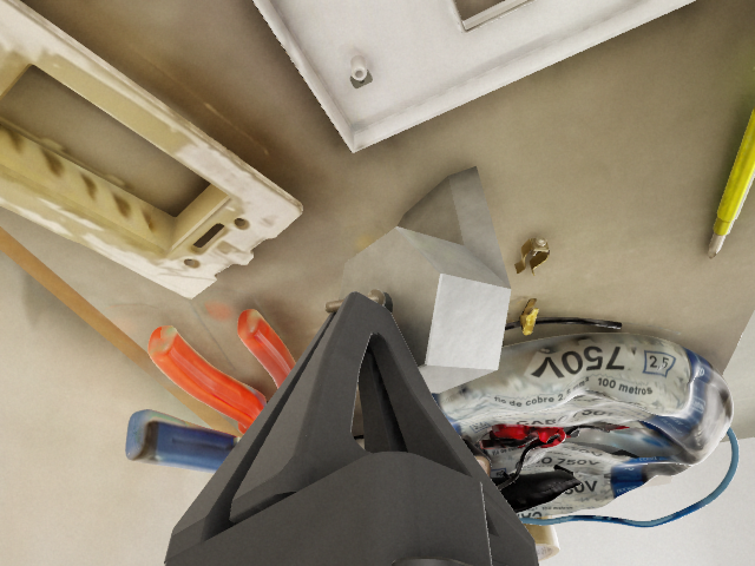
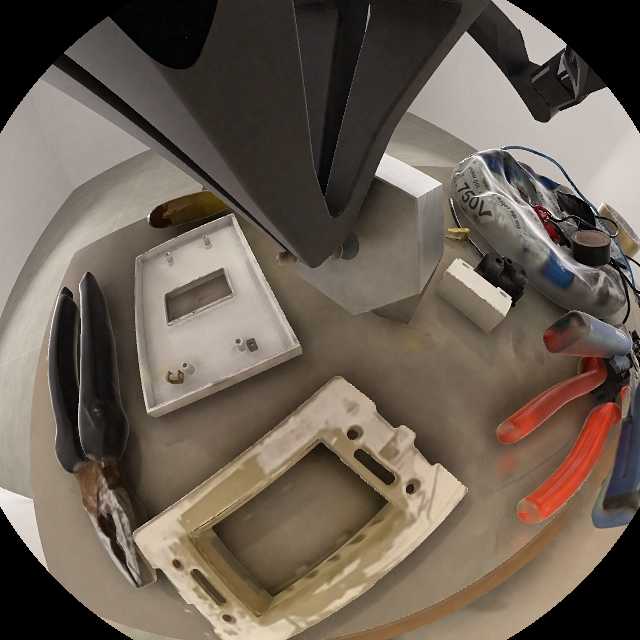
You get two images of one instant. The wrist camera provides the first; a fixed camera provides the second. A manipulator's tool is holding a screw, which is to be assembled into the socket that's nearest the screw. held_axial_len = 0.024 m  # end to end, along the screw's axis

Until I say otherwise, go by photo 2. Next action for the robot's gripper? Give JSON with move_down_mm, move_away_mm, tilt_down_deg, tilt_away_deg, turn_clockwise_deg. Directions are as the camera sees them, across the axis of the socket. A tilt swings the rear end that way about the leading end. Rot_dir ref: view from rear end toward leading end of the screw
{"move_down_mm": -0.2, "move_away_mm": -2.9, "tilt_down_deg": 13, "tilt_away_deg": 12, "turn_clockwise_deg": 0}
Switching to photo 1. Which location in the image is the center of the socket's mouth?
(381, 308)
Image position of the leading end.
(378, 298)
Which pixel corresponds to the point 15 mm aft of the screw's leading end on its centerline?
(347, 304)
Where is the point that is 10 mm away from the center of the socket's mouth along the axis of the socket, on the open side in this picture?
(356, 304)
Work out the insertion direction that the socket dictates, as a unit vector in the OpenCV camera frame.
[0.74, 0.14, 0.65]
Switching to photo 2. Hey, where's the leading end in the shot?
(334, 249)
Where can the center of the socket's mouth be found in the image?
(343, 243)
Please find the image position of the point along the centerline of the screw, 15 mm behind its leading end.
(304, 254)
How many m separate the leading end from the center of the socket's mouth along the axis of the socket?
0.0013 m
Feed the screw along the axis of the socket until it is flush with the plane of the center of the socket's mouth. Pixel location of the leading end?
(337, 248)
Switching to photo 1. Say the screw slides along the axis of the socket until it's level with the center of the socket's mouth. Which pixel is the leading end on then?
(382, 299)
